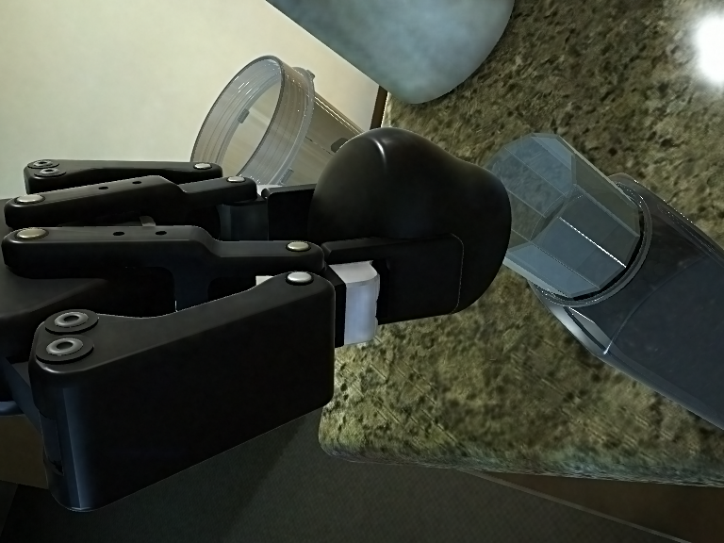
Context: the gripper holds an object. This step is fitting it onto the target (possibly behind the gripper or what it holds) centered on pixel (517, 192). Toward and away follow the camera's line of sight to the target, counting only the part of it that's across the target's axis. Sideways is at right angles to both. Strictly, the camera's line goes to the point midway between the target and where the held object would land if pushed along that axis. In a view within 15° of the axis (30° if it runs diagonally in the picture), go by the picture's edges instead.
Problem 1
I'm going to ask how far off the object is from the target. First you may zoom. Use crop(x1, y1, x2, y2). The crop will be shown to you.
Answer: crop(280, 0, 650, 370)
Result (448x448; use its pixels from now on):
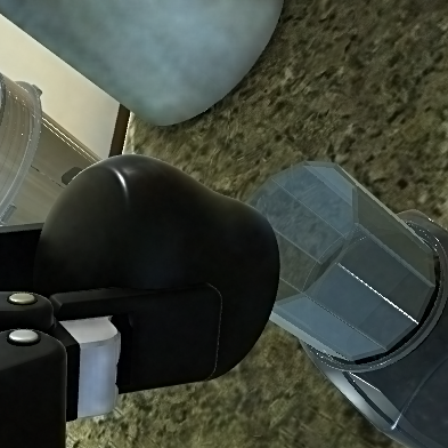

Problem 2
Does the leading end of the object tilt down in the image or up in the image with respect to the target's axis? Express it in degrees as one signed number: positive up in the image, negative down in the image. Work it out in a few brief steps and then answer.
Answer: Leading end at (210, 291)
30 mm back along its center line: (115, 257)
If it were straight, that would be at (126, 239)
The difference has a component of 21.8 px down in the image
At about 4.35 px/mm, that's 21.8 / 4.35 = 5.0 mm
Its tail end leans asin(5.0 / 30) = 10° that way, so its leading end points up in the image
Answer: 10

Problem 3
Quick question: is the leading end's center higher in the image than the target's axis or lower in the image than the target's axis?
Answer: Lower

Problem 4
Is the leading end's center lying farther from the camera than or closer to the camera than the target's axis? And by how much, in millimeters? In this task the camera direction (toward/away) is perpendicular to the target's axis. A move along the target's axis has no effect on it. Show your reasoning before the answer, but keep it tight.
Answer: Leading end at (210, 291), target at (286, 232)
Gap along the axis ≈ 7.2 mm
Pushed straight on, it lands at (229, 302)
Its miss has a component of 7.5 px farther from the camera
Scale that way ≈ 2.72 px/mm
Offset = 7.5 / 2.72 = 2.8 mm
Answer: 2.8 mm farther
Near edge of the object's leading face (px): (262, 332)
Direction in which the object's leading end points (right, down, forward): [0.81, 0.24, 0.54]
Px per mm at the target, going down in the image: 4.1
